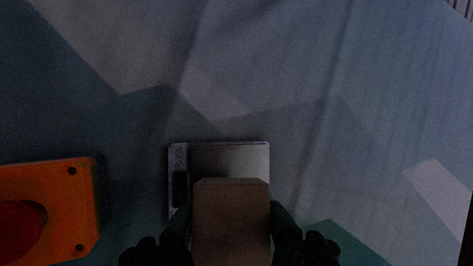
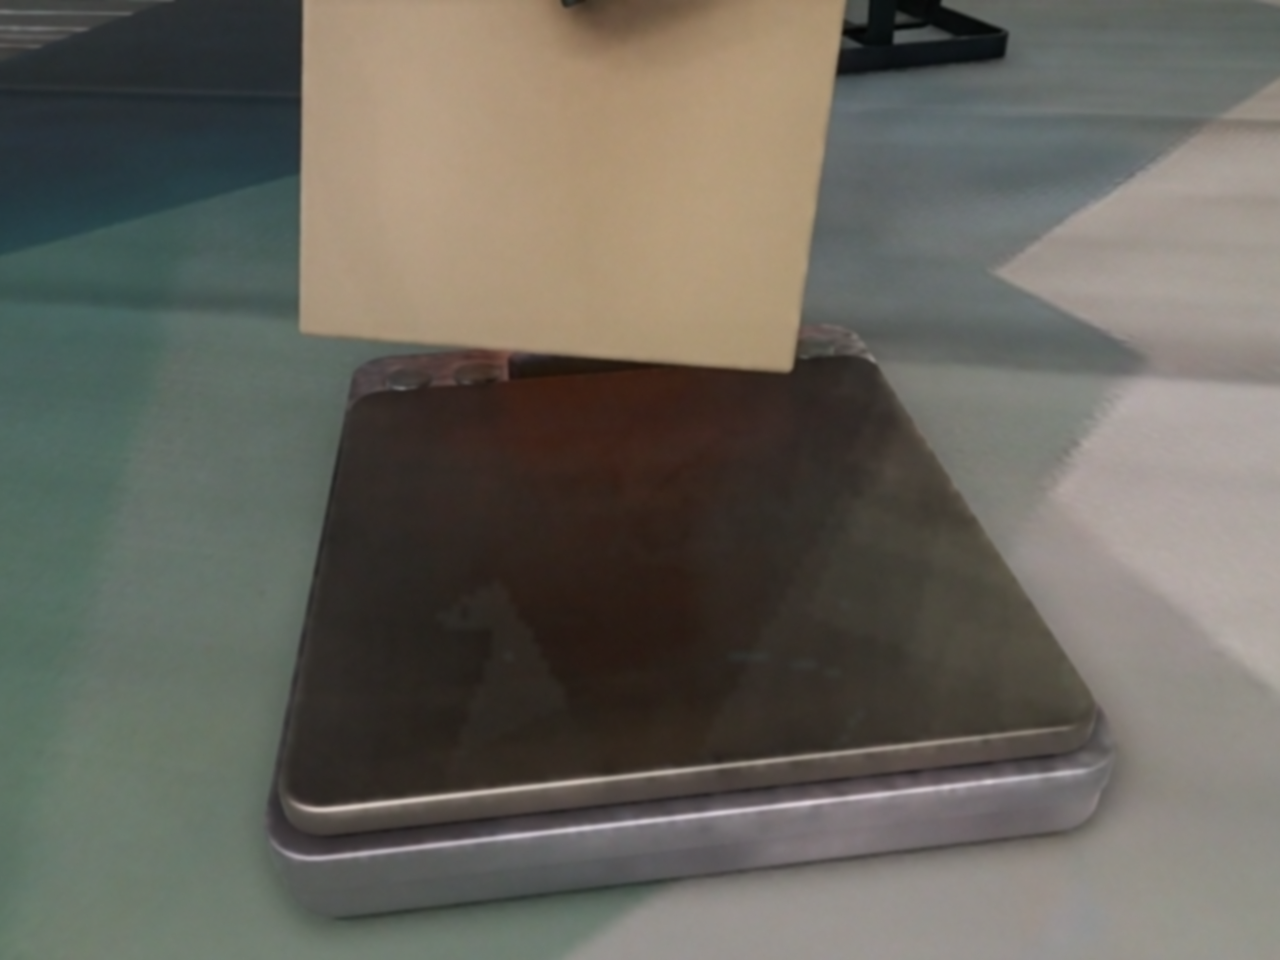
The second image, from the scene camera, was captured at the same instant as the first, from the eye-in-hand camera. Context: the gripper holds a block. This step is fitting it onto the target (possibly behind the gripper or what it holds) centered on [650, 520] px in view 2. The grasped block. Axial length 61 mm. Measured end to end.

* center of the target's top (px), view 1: (232, 185)
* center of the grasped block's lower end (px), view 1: (230, 206)
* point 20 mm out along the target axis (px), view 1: (237, 190)
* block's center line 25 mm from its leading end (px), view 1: (230, 212)
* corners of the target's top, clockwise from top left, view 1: (189, 145), (270, 143), (270, 221), (190, 233)
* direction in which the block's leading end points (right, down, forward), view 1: [-0.04, 0.14, 0.99]
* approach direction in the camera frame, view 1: [-0.30, -0.01, 0.95]
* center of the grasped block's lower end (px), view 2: (548, 314)
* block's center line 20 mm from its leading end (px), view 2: (559, 173)
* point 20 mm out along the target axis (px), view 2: (647, 408)
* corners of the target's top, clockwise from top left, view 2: (350, 389), (872, 347), (1118, 725), (264, 821)
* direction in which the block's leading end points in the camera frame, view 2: [-0.10, 0.95, 0.30]
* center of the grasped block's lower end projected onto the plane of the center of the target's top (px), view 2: (562, 487)
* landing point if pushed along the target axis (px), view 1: (223, 197)
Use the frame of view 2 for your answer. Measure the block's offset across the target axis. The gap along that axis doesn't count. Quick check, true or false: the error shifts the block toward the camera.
False
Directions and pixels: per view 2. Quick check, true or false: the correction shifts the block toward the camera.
True
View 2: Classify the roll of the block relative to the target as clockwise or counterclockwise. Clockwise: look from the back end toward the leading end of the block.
clockwise
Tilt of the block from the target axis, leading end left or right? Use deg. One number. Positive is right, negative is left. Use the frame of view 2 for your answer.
-8
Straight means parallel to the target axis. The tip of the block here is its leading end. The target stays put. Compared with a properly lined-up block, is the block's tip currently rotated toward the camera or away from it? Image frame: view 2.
The tip is rotated 16° toward the camera.
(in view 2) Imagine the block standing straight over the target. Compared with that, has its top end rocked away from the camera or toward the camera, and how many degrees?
Away from the camera, 16 degrees.
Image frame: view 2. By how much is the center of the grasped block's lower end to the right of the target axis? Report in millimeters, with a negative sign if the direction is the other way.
-14
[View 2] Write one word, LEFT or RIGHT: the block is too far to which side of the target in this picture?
LEFT
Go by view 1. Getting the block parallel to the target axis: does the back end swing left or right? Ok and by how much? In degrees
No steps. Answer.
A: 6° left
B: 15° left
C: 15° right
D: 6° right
C
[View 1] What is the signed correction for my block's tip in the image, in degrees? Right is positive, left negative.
-15°
